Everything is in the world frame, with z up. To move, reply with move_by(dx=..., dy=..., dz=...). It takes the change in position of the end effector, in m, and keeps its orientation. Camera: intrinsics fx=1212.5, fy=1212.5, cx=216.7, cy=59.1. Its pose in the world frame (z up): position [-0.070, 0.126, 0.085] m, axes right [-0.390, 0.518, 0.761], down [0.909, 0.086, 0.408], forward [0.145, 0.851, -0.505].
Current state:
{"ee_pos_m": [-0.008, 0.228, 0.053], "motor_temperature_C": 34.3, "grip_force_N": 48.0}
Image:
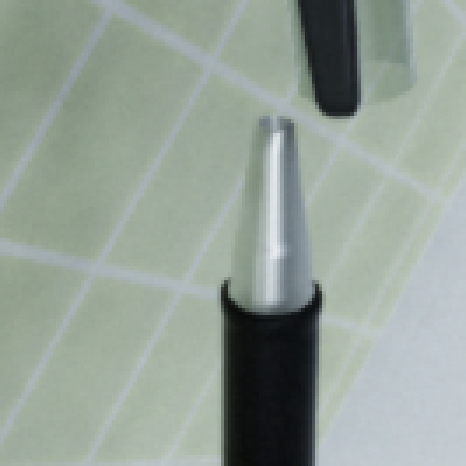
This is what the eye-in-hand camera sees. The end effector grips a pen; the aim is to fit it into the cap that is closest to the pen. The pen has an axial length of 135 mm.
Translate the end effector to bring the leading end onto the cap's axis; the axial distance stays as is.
move_by(dx=-0.004, dy=0.007, dz=0.002)
